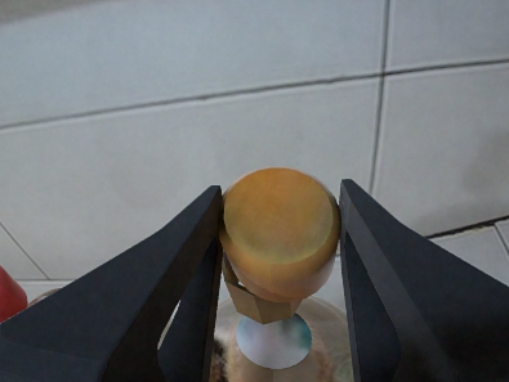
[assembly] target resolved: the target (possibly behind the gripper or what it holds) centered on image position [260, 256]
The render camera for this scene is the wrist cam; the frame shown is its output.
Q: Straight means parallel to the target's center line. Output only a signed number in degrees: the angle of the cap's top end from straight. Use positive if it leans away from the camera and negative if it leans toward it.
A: -11
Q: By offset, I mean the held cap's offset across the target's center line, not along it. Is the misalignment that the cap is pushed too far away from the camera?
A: No
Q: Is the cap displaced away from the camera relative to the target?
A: No
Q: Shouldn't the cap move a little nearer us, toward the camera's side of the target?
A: No
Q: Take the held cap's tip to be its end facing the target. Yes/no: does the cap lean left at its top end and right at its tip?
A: no
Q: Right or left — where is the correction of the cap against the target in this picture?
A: Left
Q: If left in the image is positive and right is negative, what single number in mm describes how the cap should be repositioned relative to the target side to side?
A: +7 mm
